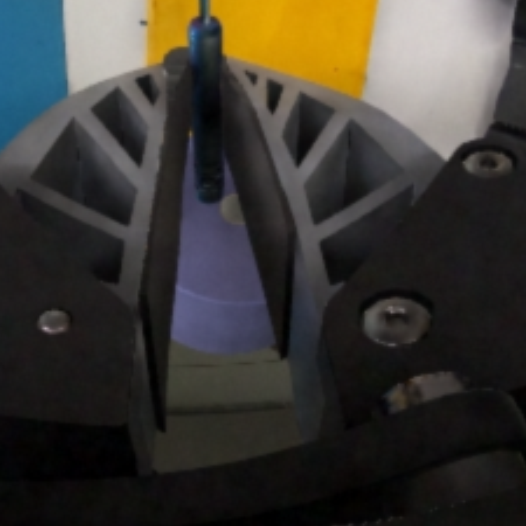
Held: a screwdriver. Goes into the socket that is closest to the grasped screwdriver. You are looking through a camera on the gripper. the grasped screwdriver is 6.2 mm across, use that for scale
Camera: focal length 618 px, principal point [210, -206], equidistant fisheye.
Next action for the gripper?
Swing the screwdriver's back end 5 deg to the right and 10 deg toward the viewer, pivoting on its leading end. Move the screwdriver 6.6 mm to the right and 2.6 mm away from the viewer. Then guide it straight in.
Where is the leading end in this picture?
[209, 195]
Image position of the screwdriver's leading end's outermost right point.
[224, 196]
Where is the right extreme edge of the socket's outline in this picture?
[255, 210]
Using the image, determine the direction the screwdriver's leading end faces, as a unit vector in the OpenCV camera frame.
[0.02, 0.98, 0.17]
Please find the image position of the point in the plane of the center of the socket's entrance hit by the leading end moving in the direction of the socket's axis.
[207, 214]
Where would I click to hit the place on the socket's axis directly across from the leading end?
[242, 189]
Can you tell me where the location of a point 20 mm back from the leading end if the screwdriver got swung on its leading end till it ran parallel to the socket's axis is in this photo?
[215, 141]
